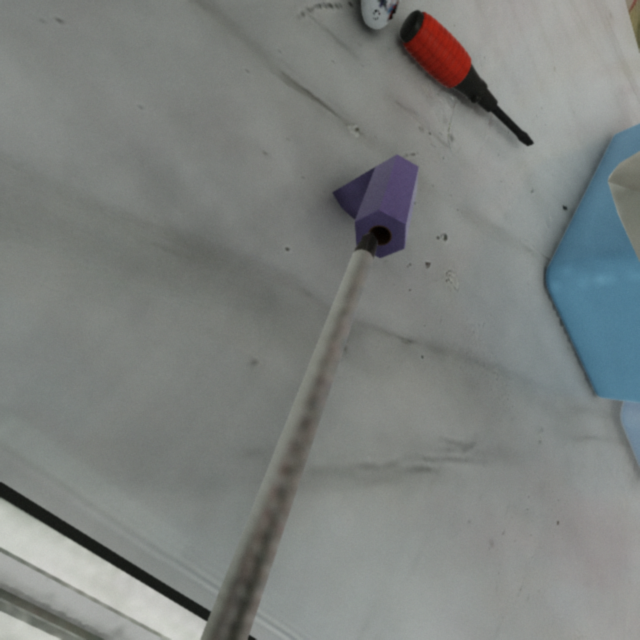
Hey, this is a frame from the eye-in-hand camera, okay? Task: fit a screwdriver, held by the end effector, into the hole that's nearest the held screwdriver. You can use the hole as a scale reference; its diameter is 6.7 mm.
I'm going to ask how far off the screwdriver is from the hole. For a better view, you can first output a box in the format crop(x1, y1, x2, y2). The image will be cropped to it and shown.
crop(320, 200, 440, 320)
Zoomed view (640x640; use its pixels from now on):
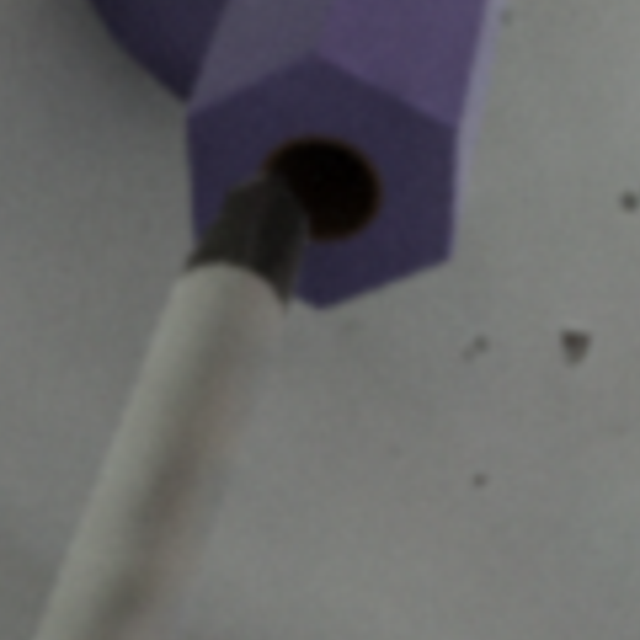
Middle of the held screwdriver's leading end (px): [275, 178]
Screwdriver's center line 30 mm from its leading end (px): [139, 552]
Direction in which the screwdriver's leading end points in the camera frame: [0.30, -0.72, 0.62]
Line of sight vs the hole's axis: 36 degrees
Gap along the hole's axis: 4.5 mm
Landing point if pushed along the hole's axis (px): [289, 132]
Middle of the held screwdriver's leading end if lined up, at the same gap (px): [305, 237]
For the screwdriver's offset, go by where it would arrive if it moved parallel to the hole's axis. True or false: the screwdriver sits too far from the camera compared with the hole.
False
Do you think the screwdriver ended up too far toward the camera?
Yes
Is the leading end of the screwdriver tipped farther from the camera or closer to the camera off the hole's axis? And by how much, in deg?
0 degrees
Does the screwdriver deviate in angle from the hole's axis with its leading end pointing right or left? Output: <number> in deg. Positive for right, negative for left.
+1
